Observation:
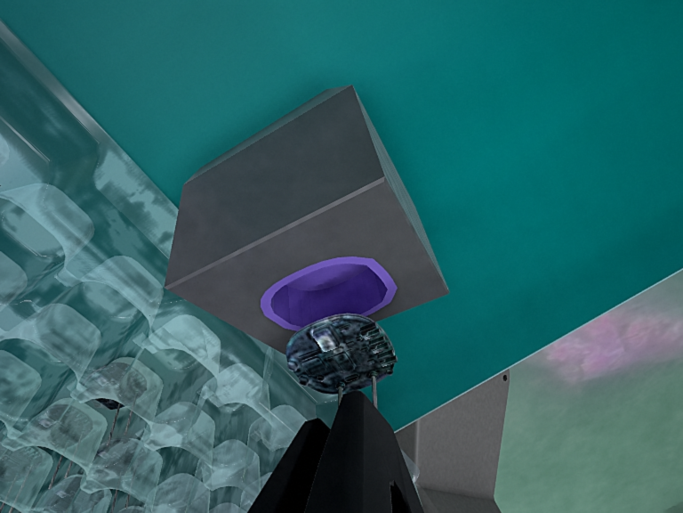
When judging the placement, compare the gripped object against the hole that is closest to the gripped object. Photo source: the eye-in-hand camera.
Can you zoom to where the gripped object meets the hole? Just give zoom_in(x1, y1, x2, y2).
zoom_in(190, 160, 490, 460)
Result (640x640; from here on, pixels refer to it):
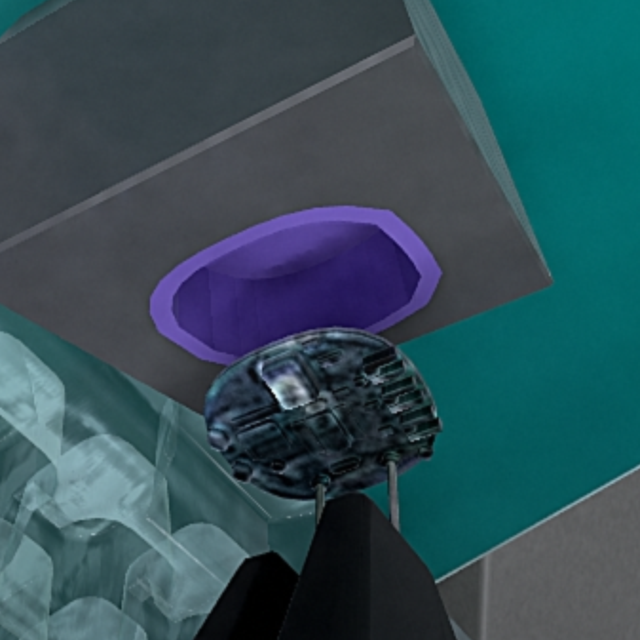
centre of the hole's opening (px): [297, 296]
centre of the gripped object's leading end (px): [320, 415]
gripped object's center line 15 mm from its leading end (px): [304, 531]
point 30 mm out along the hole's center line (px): [338, 562]
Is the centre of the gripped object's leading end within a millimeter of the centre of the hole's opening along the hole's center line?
no
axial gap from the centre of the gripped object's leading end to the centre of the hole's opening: 15.3 mm
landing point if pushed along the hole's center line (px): [301, 293]
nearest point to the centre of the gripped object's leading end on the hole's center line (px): [316, 417]
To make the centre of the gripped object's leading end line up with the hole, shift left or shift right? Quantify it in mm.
left, 0.5 mm
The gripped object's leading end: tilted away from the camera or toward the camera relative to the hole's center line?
away
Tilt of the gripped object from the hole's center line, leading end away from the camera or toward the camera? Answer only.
away
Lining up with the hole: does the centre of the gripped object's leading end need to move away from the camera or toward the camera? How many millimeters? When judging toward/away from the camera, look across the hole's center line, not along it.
away, 0.3 mm
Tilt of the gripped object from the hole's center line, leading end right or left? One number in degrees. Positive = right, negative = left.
12
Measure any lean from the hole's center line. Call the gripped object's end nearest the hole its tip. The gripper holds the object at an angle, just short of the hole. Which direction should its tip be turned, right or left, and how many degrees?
Left, 12 degrees
